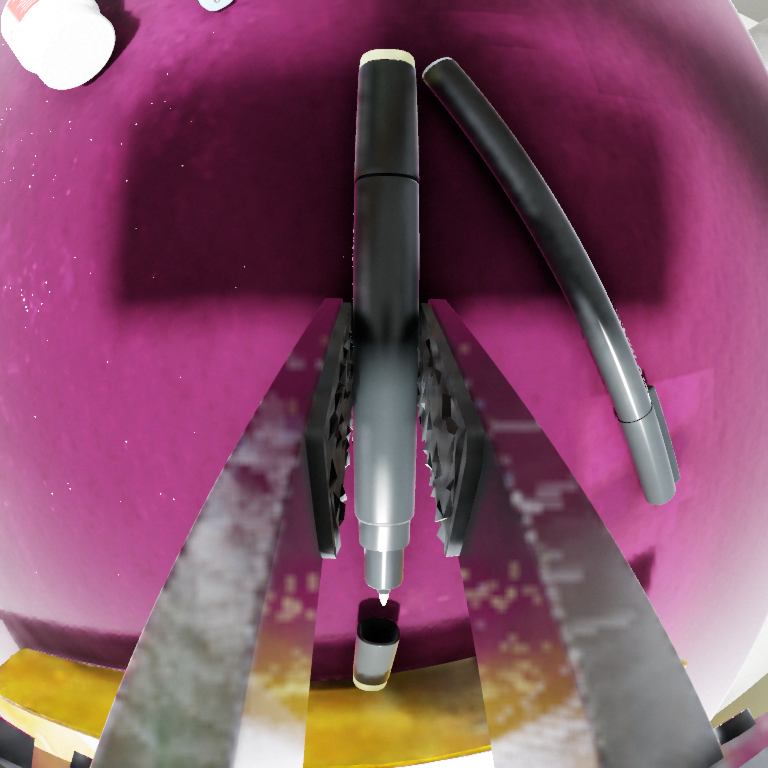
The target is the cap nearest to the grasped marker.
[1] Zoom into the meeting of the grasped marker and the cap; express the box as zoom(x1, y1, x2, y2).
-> zoom(210, 520, 440, 750)
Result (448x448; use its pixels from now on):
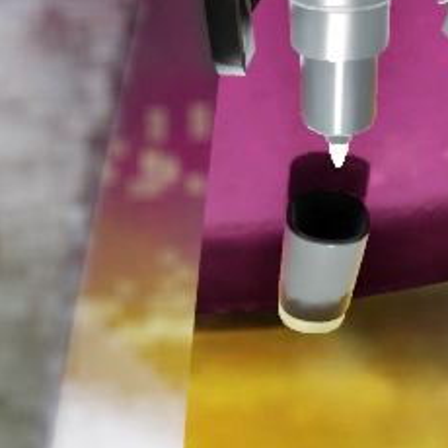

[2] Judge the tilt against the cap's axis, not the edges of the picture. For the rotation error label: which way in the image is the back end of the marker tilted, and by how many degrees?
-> Left, 7°

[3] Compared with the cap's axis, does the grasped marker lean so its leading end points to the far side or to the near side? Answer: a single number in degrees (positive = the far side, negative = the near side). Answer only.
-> -1

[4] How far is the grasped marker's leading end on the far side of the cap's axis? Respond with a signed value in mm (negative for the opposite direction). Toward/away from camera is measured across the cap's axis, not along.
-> -6.8

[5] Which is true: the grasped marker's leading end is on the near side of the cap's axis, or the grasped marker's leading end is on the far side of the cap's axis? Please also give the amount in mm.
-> Near side, 6.8 mm
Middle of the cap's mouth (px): (328, 214)
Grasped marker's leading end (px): (338, 164)
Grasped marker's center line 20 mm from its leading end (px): (339, 48)
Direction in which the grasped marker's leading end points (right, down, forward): [-0.01, 0.99, 0.13]
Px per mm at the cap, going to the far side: 4.1

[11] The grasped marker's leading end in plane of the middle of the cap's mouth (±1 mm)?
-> No
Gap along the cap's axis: 17.4 mm
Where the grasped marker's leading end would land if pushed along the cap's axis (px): (324, 242)
